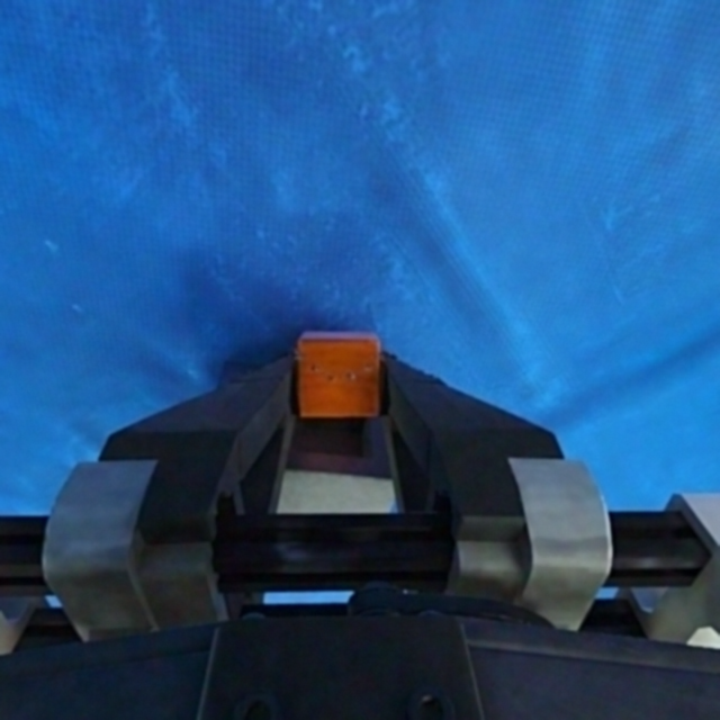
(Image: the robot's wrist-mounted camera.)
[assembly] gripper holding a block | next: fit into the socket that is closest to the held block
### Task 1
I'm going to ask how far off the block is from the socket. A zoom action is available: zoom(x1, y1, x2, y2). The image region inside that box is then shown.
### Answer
zoom(200, 290, 400, 490)
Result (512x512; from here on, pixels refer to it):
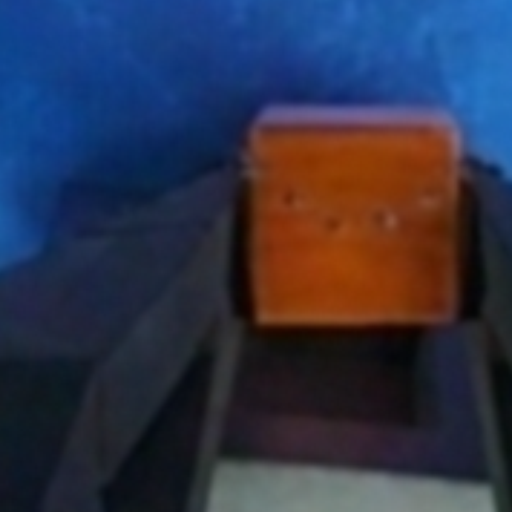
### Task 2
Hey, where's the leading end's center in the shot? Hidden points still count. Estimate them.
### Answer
(354, 298)
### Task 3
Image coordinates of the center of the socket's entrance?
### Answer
(341, 350)
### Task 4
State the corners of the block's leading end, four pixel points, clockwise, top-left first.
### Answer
(265, 277), (442, 276), (455, 324), (250, 324)
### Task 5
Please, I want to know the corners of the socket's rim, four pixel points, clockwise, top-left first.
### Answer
(250, 277), (431, 299), (442, 431), (237, 410)
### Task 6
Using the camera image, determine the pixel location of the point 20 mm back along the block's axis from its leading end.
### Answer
(354, 150)
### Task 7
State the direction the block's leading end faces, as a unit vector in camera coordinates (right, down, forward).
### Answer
[-0.01, 0.99, 0.15]
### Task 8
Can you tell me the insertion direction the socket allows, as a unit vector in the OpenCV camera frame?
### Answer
[-0.18, 0.81, 0.55]
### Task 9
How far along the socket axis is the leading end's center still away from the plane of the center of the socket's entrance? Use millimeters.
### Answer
9.4 mm
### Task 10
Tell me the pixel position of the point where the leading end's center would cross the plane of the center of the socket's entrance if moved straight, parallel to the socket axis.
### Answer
(343, 350)
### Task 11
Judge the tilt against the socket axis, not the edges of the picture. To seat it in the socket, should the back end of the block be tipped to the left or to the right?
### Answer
right
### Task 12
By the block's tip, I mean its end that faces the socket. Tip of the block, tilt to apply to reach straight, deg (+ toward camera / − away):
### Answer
-24.8°
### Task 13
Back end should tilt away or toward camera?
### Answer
toward
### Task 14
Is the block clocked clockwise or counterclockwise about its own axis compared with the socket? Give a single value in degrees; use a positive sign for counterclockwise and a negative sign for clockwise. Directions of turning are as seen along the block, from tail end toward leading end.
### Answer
-2.6
